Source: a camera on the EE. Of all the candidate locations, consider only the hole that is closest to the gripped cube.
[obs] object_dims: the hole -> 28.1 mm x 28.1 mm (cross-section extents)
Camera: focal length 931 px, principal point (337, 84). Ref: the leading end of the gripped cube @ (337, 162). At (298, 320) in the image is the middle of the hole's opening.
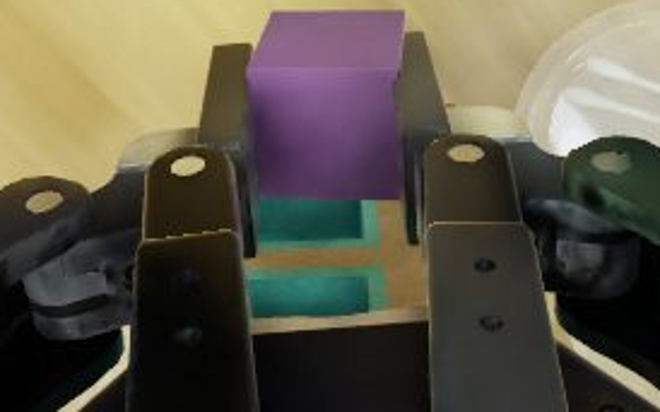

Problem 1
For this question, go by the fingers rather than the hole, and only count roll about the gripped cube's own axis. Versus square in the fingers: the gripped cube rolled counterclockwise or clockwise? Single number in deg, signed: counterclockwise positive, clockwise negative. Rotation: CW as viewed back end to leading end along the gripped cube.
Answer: -8.7

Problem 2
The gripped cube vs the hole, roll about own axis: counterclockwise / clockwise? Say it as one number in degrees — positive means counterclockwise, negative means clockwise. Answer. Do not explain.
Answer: -7.5

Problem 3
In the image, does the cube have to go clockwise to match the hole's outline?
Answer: No.

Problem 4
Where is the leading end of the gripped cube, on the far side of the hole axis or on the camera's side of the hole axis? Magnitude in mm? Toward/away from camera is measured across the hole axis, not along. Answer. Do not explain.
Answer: far side, 6.6 mm

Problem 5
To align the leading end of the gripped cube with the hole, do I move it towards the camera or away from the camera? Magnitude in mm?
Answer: towards, 6.6 mm

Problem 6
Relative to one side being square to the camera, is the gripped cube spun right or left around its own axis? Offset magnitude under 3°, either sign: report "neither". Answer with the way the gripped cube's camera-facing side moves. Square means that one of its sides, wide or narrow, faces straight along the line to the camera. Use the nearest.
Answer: left

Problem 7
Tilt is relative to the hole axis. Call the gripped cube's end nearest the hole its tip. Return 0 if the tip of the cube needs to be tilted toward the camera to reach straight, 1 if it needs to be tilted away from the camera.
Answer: 0

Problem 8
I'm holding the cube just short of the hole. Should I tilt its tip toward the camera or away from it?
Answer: Toward the camera.

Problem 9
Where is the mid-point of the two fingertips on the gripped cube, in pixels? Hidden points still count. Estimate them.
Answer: (322, 91)

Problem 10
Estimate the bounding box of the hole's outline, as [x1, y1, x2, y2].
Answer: [218, 275, 375, 372]

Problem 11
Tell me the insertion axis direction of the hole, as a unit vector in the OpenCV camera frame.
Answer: [0.03, 0.92, 0.39]

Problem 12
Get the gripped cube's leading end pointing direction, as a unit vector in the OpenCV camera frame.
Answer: [0.05, 0.89, 0.45]

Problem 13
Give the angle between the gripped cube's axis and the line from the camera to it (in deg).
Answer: 58.2°

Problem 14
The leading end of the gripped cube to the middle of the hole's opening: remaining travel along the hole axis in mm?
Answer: 30.4 mm
